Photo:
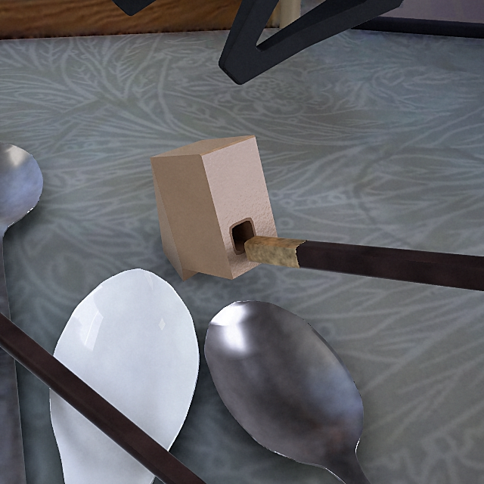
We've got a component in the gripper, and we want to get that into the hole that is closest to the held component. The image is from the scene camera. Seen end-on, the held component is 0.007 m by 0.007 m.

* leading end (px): [251, 248]
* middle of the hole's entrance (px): [243, 236]
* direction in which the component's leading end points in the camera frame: [-0.68, -0.07, 0.73]
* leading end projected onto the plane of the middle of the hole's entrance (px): [247, 247]

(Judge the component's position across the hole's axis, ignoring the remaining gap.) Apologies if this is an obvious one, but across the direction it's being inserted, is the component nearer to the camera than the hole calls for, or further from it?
further

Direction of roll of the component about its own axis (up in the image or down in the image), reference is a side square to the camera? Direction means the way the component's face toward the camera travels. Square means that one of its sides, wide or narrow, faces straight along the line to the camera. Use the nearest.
down

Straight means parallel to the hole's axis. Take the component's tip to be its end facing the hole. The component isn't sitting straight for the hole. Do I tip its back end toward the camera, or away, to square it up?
Toward

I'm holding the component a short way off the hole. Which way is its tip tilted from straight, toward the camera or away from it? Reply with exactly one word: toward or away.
toward

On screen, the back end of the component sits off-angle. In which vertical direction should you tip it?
Down
